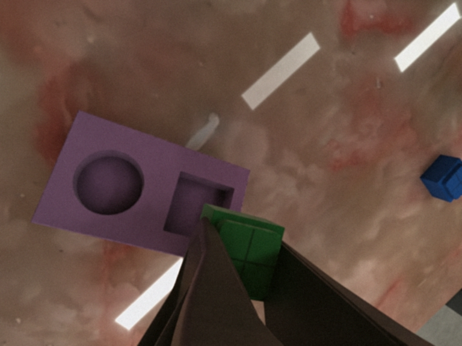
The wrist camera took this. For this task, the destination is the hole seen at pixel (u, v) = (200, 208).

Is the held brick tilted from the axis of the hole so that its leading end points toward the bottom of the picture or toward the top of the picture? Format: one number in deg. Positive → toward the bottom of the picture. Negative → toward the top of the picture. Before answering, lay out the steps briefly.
Leading end at (227,244)
20 mm back along its center line: (241,258)
If it were straight, that would be at (244,247)
The difference has a component of 10.9 px toward the bottom of the picture
At about 2.6 px/mm, that's 10.9 / 2.6 = 4.2 mm
Its back end leans asin(4.2 / 20) = 12° that way, so its leading end points toward the top of the picture
Final answer: -12

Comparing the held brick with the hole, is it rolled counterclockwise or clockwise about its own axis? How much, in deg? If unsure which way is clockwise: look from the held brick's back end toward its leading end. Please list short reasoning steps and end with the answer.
Across its leading end, its midline runs from (217,278) to (236,211)
Matched to the hole, that would run from (216,278) to (237,211)
So it's rolled about 2° counterclockwise
Final answer: Counterclockwise, 2 degrees

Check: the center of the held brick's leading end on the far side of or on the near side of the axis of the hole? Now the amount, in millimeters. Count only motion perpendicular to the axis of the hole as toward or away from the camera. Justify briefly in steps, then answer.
Leading end at (227,244), hole at (200,208)
Gap along the axis ≈ 24.0 mm
Pushed straight in, it lands at (211,242)
Its miss has a component of 10.6 px to the far side
Scale that way ≈ 1.78 px/mm
Offset = 10.6 / 1.78 = 6.0 mm
Final answer: Far side, 6.0 mm

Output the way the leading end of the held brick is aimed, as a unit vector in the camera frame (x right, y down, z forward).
[-0.29, -0.03, 0.96]

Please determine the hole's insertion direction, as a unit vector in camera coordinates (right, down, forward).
[-0.36, 0.18, 0.92]

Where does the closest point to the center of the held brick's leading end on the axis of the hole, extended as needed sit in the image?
(214,204)
